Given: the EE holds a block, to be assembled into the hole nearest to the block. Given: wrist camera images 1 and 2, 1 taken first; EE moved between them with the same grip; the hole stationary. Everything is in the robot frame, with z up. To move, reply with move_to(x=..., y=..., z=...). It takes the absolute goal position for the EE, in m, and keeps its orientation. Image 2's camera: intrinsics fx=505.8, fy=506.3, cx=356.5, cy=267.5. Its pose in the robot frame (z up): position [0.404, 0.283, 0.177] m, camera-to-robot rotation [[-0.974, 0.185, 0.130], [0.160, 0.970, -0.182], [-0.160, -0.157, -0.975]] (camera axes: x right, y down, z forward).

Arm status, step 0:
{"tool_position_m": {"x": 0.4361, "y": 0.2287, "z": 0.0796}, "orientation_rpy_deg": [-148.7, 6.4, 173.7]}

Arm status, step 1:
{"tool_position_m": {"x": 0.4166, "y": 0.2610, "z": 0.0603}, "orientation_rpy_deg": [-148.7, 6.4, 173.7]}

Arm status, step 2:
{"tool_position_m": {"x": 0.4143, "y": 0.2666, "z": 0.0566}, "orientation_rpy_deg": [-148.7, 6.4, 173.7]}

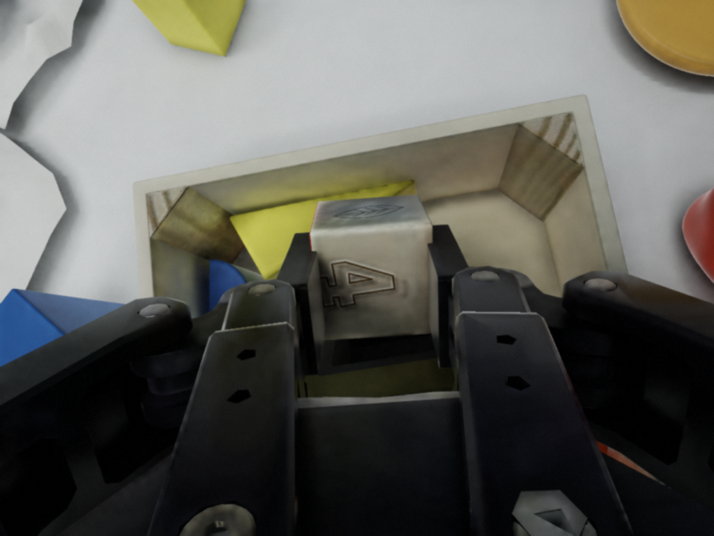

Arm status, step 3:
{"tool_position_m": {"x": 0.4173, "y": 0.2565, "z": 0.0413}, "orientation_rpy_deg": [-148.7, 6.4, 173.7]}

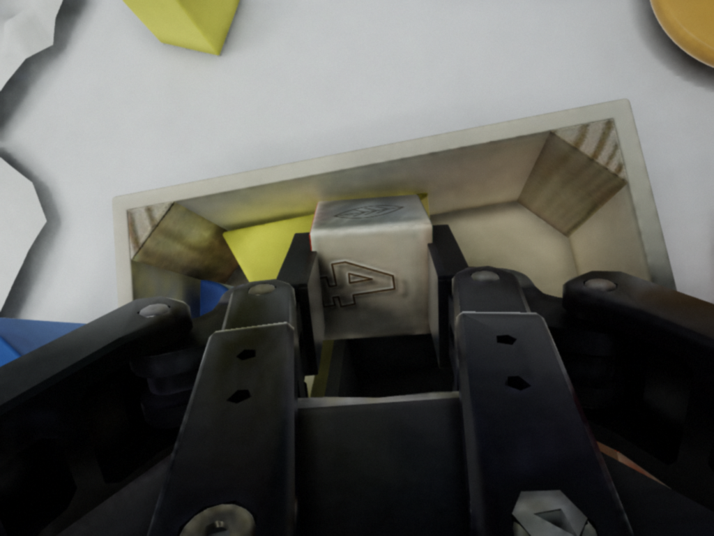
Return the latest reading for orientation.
[-148.7, 6.4, 173.7]
